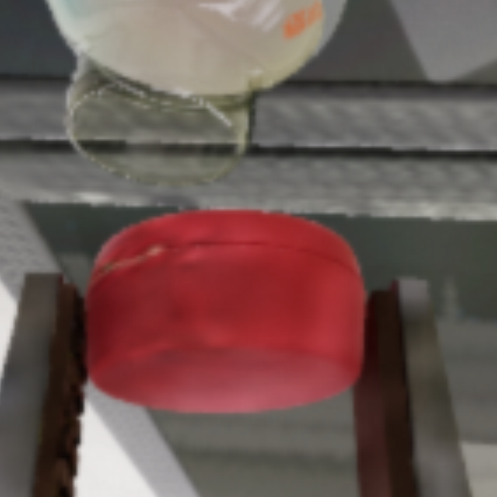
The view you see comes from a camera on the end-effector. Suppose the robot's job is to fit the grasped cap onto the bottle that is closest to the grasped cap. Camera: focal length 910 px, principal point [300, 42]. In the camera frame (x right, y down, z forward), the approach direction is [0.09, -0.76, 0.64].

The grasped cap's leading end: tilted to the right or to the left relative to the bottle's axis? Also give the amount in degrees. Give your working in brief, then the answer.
Leading end at [227, 257]
10 mm back along its center line: [226, 325]
If it were straight, that would be at [217, 323]
The difference has a component of 9.6 px to the right
At about 7.14 px/mm, that's 9.6 / 7.14 = 1.3 mm
Its rear end leans asin(1.3 / 10) = 7° that way, so its leading end points to the left
Answer: left, 7°

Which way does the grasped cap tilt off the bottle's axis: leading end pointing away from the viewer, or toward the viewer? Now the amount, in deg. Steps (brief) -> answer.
If it were straight, the grasped cap would be seen about 64° from end-on
It's seen about 69° from end-on
Its rear end leans 69 - 64 = 5° away from the viewer, so its leading end points toward the viewer
Answer: toward, 5°

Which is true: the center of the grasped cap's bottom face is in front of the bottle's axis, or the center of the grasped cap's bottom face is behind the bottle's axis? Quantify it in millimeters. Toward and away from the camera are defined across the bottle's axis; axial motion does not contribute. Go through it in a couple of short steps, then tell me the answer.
Leading end at [227, 257], bottle at [154, 139]
Gap along the axis ≈ 21.3 mm
Pushed straight on, it lands at [246, 137]
Its miss has a component of 18.0 px toward the viewer
Scale that way ≈ 3.38 px/mm
Offset = 18.0 / 3.38 = 5.3 mm
Answer: in front, 5.3 mm

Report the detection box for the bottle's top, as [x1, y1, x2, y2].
[65, 83, 243, 187]

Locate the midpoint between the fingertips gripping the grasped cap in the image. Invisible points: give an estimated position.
[227, 310]

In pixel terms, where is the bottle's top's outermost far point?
[149, 185]

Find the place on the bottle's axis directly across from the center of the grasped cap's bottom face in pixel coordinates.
[127, 257]
